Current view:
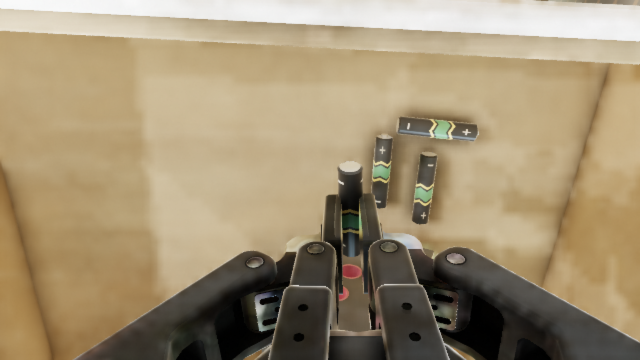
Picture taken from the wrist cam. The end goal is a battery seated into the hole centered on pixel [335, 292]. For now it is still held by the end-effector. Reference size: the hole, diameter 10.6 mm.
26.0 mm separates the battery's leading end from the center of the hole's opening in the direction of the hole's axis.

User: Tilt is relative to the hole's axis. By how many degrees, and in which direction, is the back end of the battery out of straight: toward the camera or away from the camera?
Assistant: 11°, toward the camera
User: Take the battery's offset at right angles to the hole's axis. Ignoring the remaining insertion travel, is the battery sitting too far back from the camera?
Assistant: No.
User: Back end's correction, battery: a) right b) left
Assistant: a
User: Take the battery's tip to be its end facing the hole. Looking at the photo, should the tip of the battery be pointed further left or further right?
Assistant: It should be pointed further left.
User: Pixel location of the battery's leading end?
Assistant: (351, 252)
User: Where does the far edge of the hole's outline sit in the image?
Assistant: (336, 285)
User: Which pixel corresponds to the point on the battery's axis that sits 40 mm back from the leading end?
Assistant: (350, 174)
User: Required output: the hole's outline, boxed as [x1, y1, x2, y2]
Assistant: [324, 285, 346, 299]
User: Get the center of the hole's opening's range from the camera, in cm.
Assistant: 20.0 cm
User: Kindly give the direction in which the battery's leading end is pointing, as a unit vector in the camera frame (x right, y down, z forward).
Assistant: [0.05, 0.84, 0.54]
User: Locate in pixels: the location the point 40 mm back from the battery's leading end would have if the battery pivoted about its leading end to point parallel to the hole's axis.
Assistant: (358, 166)
